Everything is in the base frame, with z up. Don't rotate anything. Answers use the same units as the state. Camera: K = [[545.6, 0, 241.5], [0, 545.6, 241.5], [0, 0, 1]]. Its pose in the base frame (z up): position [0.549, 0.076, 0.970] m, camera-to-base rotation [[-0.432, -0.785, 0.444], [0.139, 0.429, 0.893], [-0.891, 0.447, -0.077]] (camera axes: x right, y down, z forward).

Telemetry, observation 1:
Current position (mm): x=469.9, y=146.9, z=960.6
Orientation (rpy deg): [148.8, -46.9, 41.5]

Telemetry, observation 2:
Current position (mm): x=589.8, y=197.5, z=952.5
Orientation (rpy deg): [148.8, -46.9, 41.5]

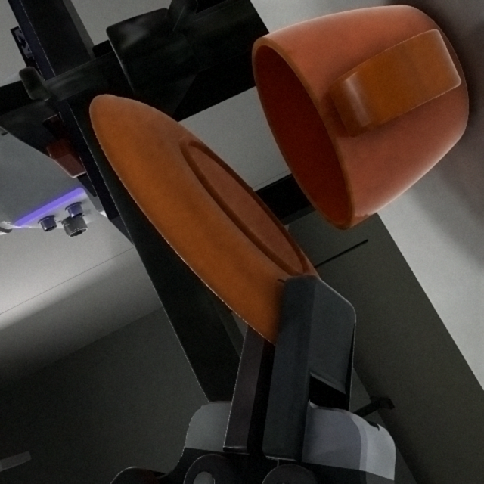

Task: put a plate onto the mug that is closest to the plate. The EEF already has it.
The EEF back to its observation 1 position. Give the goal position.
x=469.9, y=146.9, z=960.6
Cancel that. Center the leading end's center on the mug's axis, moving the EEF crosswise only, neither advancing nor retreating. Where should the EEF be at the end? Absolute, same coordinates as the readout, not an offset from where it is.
x=600.6, y=194.4, z=952.5
